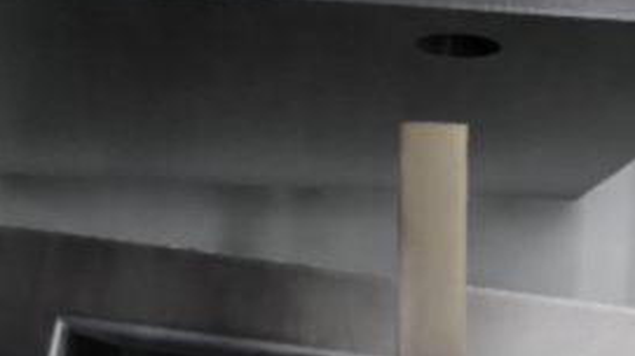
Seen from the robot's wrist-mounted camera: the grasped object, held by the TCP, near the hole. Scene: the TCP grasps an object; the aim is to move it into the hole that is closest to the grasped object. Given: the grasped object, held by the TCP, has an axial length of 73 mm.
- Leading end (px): [433, 124]
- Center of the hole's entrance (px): [458, 46]
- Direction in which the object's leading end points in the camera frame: [0.01, -1.00, 0.02]
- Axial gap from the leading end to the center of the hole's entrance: 9.0 mm
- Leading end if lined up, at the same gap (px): [458, 117]
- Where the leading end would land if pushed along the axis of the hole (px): [433, 54]
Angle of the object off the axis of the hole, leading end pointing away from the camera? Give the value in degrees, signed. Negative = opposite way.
-13.9
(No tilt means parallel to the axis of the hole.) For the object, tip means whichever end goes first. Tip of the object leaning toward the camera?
Yes
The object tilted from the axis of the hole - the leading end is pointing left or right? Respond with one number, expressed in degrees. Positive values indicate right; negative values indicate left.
0.2
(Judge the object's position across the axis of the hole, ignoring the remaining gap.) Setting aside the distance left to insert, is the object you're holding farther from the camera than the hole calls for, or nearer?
Farther
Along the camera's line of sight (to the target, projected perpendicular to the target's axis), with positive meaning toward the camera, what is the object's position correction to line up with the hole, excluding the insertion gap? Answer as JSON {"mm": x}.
{"mm": 2.7}
